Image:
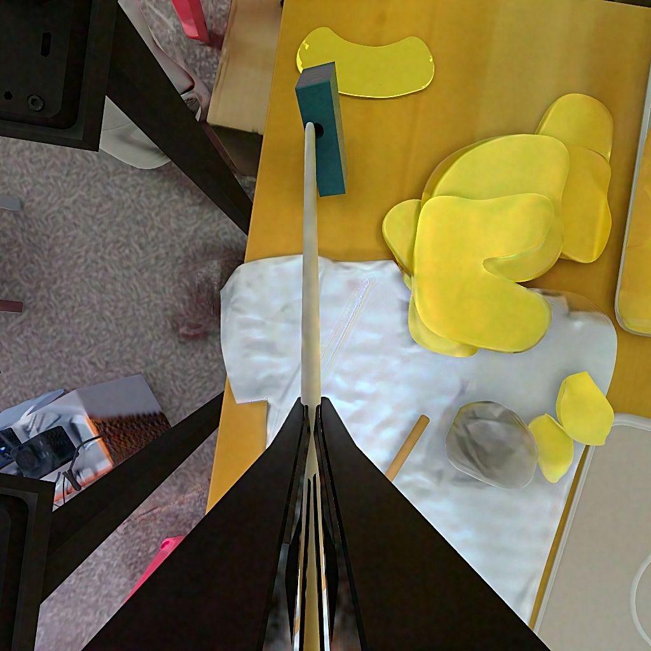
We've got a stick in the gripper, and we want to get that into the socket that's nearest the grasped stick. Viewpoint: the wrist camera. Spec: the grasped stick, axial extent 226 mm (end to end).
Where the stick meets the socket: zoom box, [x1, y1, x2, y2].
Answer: [270, 90, 370, 190]
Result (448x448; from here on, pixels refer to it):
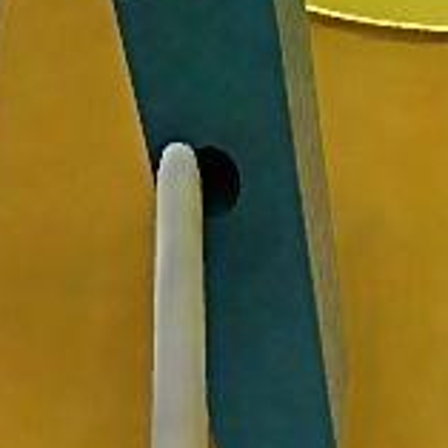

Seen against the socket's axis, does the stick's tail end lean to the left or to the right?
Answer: right

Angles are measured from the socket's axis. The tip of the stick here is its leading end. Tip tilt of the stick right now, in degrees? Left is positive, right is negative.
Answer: +11°

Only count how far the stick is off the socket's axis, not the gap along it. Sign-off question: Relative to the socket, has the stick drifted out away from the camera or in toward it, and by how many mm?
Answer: In toward the camera, 4.0 mm

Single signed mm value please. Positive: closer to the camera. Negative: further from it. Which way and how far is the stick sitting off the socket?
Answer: 4.0

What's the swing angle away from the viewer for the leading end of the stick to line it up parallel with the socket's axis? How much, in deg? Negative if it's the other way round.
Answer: 11

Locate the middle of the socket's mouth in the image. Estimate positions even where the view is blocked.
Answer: (210, 183)

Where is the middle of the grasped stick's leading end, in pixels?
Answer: (179, 154)

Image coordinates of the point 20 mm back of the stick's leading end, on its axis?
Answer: (179, 288)

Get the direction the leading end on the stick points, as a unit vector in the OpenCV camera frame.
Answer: [-0.02, -0.96, 0.27]

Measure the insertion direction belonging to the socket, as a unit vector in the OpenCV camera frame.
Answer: [0.10, -0.86, 0.50]

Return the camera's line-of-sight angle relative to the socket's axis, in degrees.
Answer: 23

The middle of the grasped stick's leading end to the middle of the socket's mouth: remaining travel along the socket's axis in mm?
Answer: 6.4 mm

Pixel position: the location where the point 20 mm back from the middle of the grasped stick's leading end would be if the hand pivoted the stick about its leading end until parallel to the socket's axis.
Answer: (153, 241)

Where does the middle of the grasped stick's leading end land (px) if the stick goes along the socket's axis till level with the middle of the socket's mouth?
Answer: (186, 130)
